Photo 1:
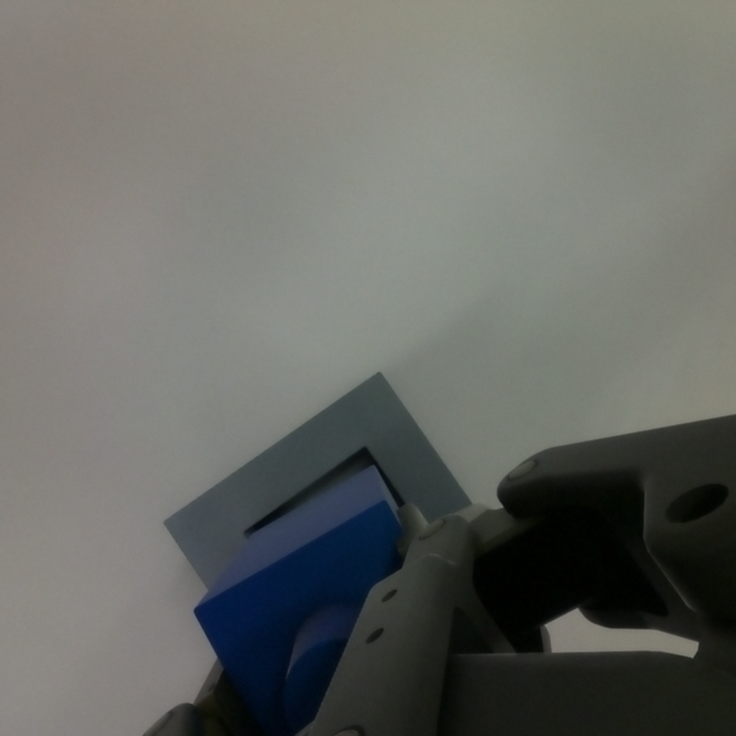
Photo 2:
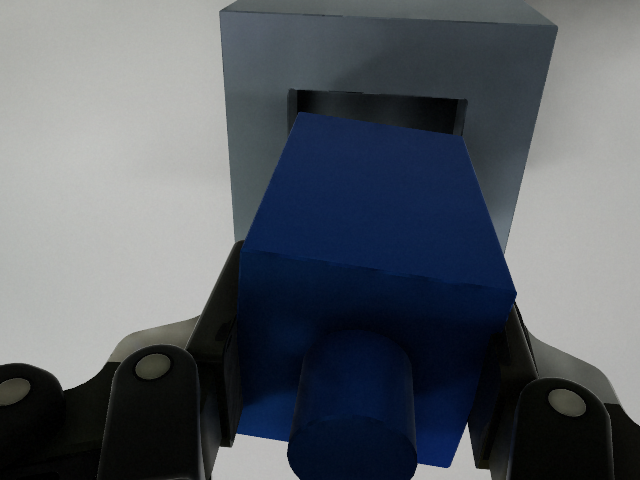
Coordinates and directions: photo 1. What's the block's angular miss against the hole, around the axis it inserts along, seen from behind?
6 degrees clockwise
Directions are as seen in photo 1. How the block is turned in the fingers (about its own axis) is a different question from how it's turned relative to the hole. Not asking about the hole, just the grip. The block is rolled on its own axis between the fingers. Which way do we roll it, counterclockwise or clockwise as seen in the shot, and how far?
Counterclockwise, 6°
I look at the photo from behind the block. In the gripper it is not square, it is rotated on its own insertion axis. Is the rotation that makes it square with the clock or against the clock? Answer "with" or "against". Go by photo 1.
against
